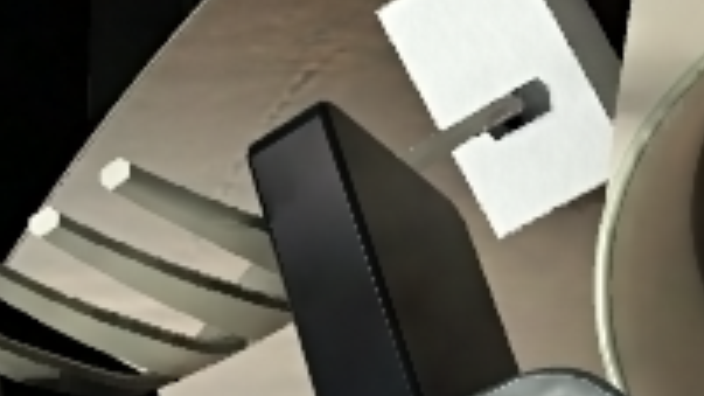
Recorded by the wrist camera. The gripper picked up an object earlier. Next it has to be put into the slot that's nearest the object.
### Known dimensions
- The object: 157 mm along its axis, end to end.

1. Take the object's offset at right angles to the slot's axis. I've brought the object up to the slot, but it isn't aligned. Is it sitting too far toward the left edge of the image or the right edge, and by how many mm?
The right edge, 2.7 mm
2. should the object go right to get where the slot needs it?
no
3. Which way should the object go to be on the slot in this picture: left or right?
left
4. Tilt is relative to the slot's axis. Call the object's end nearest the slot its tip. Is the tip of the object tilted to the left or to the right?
The tip is tilted to the left.
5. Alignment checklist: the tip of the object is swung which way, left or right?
left
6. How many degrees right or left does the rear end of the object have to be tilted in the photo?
2° left.
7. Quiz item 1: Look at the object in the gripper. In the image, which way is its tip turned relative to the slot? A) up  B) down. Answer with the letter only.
A
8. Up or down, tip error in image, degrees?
Up 3°
